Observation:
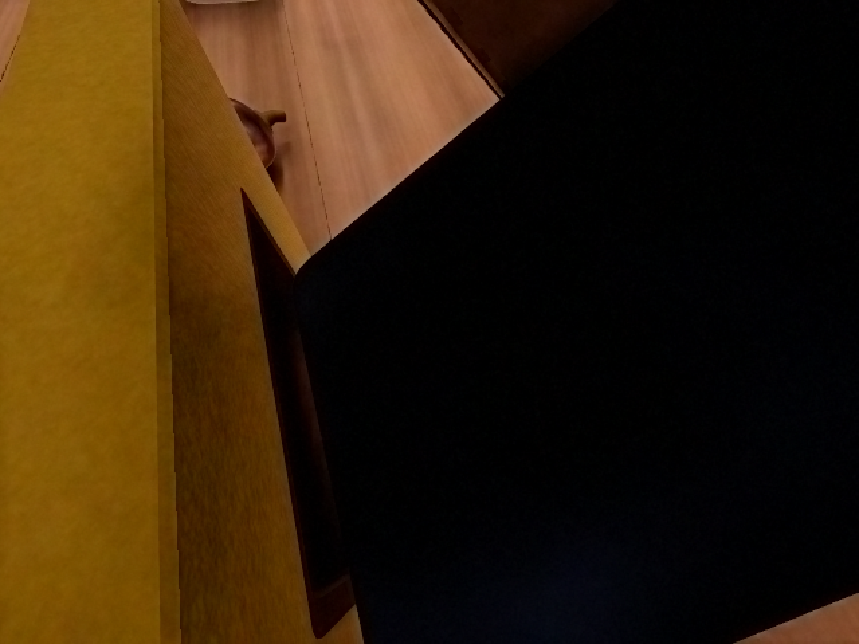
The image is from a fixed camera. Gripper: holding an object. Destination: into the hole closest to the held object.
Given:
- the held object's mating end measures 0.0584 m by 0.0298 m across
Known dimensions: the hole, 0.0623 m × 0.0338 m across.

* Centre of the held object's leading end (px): (386, 452)
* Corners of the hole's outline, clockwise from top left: (246, 203), (306, 298), (369, 564), (314, 602)
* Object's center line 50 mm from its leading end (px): (712, 261)
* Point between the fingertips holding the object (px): (794, 229)
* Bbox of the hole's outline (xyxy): [246, 203, 369, 602]
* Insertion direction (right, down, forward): [-0.94, 0.31, -0.12]
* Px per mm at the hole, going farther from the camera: 1.4
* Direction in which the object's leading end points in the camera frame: [-0.80, 0.54, 0.25]
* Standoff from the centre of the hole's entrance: 11 mm
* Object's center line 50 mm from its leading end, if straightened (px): (670, 348)

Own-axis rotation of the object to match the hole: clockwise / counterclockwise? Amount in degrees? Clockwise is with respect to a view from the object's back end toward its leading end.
Counterclockwise, 7°

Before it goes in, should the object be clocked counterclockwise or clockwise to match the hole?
counterclockwise

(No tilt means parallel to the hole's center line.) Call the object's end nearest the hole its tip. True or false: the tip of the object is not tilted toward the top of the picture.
True

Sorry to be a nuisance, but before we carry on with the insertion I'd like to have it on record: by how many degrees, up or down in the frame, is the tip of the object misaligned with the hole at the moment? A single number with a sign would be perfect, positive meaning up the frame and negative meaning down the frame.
-12°

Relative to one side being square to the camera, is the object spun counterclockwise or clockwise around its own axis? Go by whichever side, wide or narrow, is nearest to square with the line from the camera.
Clockwise

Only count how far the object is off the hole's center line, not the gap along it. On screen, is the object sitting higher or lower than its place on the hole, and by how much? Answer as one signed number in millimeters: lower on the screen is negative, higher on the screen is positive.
-14 mm

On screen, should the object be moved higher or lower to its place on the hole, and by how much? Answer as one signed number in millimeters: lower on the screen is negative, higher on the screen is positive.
+14 mm

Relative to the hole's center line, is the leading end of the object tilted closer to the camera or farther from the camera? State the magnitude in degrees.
Farther, 24°

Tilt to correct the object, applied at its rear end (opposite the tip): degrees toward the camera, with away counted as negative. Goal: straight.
-24°

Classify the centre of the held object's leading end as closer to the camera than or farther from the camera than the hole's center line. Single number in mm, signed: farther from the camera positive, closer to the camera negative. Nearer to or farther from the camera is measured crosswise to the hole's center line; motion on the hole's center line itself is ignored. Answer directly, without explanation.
-12
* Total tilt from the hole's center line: 27°
